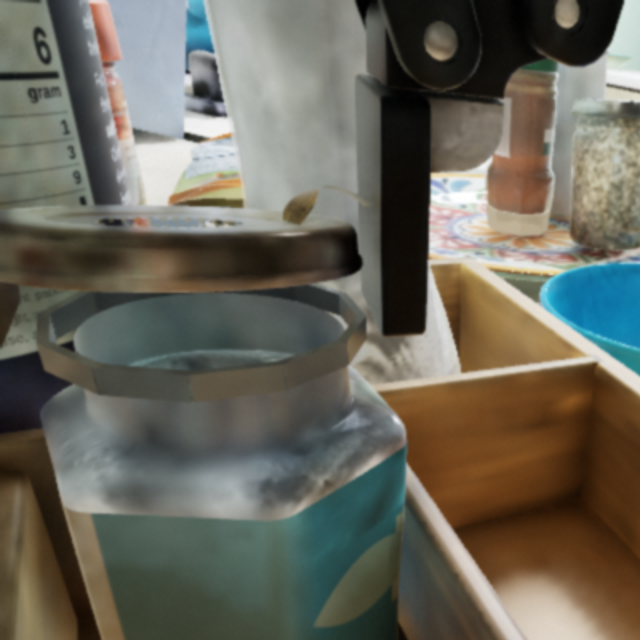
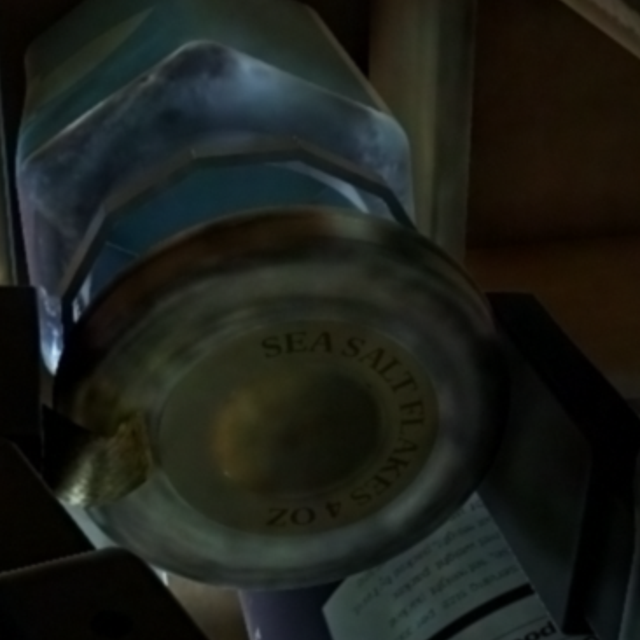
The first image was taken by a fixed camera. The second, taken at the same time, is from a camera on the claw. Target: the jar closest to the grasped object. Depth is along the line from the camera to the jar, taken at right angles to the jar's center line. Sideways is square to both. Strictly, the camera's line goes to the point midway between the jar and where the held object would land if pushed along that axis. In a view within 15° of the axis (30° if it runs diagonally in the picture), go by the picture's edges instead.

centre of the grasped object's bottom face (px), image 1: [188, 265]
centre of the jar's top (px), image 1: [212, 314]
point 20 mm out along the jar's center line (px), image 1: [189, 176]
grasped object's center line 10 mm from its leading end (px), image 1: [178, 195]
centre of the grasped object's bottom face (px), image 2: [277, 393]
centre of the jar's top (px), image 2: [252, 328]
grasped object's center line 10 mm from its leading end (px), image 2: [293, 455]
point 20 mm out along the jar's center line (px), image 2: [287, 423]
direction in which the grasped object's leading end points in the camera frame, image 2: [-0.07, -0.52, 0.85]
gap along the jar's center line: 6.1 mm
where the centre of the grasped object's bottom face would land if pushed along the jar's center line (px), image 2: [267, 366]
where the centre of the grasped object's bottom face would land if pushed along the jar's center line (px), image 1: [195, 304]
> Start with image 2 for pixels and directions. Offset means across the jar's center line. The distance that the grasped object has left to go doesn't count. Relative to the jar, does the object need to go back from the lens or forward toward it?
Forward toward the lens, 5.3 mm.
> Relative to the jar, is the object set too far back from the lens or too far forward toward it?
Too far back from the lens, 5.3 mm.
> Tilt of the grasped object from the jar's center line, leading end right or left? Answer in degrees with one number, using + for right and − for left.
4
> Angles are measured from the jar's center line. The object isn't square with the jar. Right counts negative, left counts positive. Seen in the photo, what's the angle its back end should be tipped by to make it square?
-4°
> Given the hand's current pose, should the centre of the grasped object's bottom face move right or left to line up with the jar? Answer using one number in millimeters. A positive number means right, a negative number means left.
-0.1
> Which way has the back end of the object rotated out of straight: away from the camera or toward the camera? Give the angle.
Away from the camera, 8°
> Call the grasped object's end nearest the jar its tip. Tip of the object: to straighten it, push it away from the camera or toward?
Away
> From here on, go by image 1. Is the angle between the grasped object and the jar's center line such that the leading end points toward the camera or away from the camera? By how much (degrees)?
9 degrees toward
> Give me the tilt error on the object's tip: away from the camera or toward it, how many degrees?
Toward the camera, 9°
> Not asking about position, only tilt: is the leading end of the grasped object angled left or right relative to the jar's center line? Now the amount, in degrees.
1 degree left
